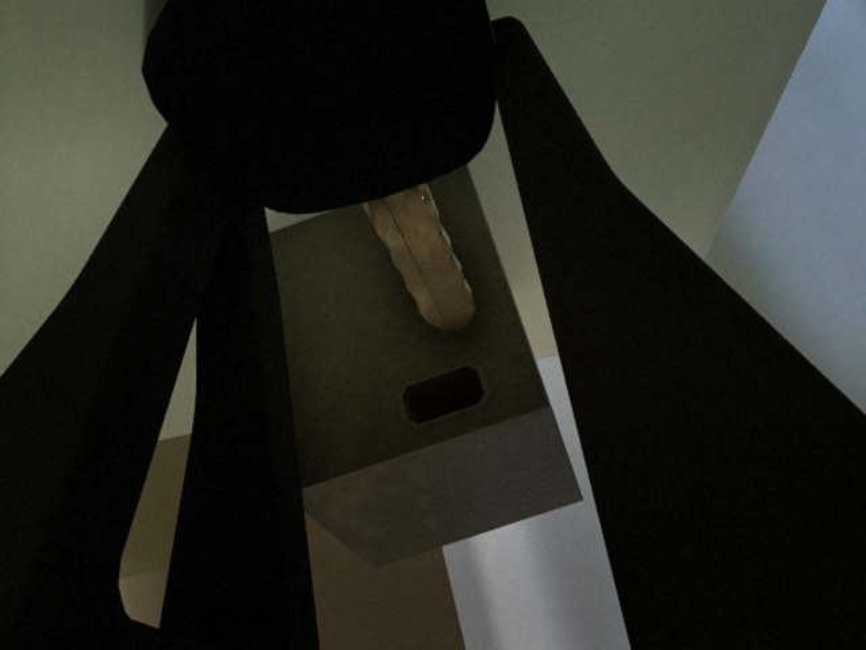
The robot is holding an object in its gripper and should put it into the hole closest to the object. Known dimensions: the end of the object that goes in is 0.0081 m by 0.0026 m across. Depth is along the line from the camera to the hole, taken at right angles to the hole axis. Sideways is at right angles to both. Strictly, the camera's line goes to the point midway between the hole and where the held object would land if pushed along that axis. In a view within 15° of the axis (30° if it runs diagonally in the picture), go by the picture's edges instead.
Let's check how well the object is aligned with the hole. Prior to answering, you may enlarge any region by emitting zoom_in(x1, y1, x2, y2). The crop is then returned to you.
zoom_in(300, 170, 580, 450)
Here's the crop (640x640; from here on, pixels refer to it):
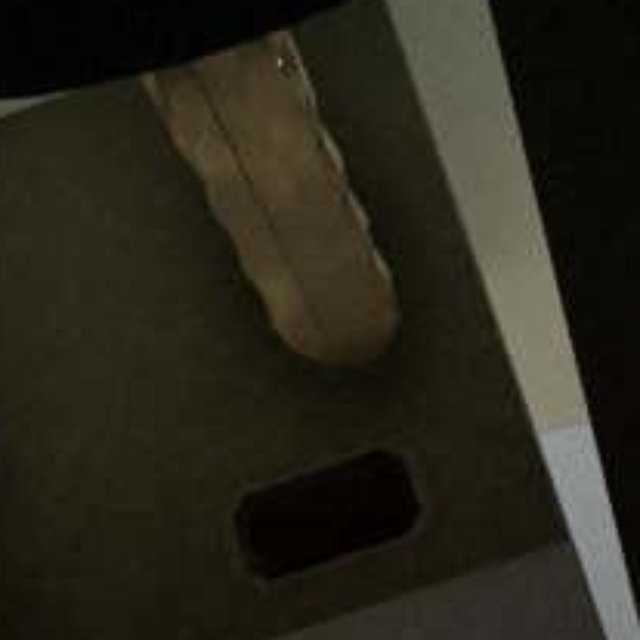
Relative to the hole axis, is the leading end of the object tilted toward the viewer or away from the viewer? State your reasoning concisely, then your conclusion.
Leading end at x=356, y=353
30 mm back along its center line: x=235, y=93
If it were straight, that would be at x=241, y=108
The difference has a component of 16.5 px away from the viewer
At about 14.96 px/mm, that's 16.5 / 14.96 = 1.1 mm
Its rear end leans asin(1.1 / 30) = 2° that way, so its leading end points toward the viewer
Final answer: Toward
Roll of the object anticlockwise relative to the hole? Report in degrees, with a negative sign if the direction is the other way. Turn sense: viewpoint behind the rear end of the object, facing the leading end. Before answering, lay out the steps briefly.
Across its leading end, its midline runs from x=324, y=362 to x=389, y=344
Matched to the hole, that would run from x=325, y=364 to x=388, y=342
So it's rolled about 4° clockwise
Final answer: -4
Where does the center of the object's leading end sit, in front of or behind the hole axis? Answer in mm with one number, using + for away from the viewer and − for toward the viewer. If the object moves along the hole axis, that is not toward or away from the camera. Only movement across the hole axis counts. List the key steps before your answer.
Leading end at x=356, y=353, hole at x=325, y=514
Gap along the axis ≈ 1.8 mm
Pushed straight in, it lands at x=362, y=365
Its miss has a component of 114.9 px away from the viewer
Scale that way ≈ 13.6 px/mm
Offset = 114.9 / 13.6 = 8.4 mm
Final answer: 8.4
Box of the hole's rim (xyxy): [228, 442, 425, 587]
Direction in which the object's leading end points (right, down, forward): [0.24, 0.47, 0.85]
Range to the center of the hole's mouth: 14.8 cm
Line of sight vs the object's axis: 31 degrees
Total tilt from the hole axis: 2 degrees
